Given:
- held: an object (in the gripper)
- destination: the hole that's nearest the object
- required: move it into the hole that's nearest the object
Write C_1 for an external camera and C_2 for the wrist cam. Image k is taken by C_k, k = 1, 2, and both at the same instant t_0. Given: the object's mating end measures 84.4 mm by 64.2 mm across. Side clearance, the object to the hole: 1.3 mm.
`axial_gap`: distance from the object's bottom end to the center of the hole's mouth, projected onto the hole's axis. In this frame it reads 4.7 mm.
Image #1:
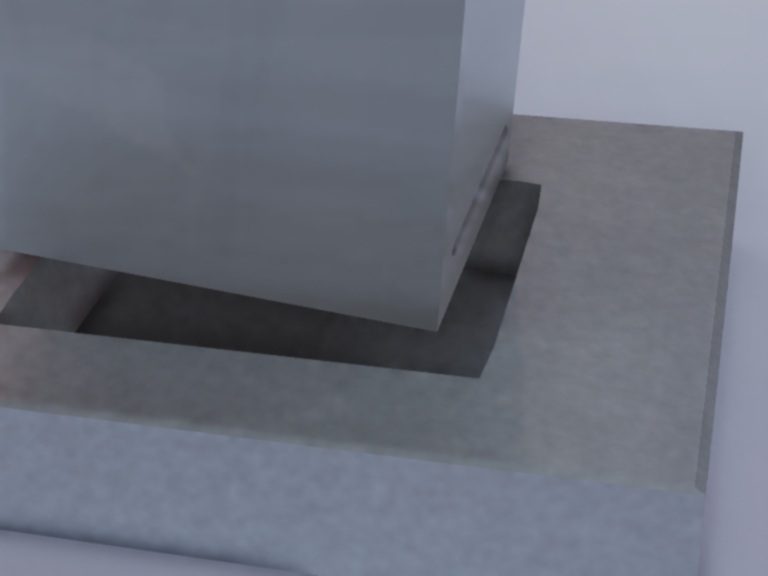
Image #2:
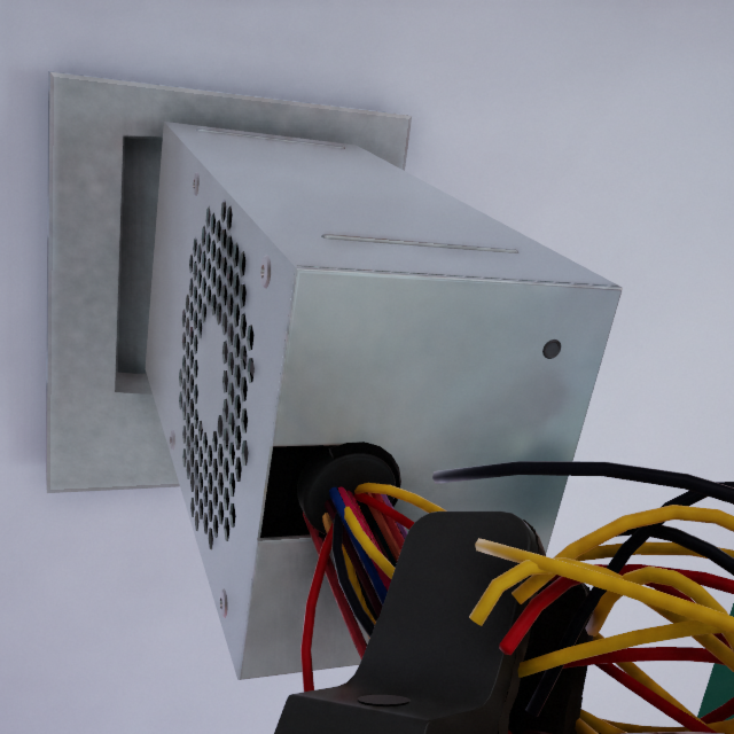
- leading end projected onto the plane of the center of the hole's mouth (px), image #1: (262, 222)
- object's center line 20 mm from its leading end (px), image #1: (261, 105)
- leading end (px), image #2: (249, 258)
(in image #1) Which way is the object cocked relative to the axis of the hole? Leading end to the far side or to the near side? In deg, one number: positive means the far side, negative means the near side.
1
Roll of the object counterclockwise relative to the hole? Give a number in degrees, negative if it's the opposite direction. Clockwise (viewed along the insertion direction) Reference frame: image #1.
-1
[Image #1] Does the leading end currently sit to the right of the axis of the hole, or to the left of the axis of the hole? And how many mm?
4 mm left
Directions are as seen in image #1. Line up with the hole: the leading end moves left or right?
right
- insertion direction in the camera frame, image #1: [0.03, 0.84, 0.54]
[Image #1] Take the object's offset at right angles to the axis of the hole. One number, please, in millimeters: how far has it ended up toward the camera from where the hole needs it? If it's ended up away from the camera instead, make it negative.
-10 mm
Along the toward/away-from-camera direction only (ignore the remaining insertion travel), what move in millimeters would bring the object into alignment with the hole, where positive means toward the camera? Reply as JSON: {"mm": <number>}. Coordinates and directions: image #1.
{"mm": 10}
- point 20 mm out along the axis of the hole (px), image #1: (277, 152)
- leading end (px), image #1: (261, 200)
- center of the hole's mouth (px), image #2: (219, 274)
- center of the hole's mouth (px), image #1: (284, 248)
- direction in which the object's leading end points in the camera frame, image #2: [-0.34, -0.40, 0.85]
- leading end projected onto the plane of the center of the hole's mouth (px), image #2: (246, 255)
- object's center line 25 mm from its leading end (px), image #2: (267, 281)
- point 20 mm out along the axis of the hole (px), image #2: (232, 288)
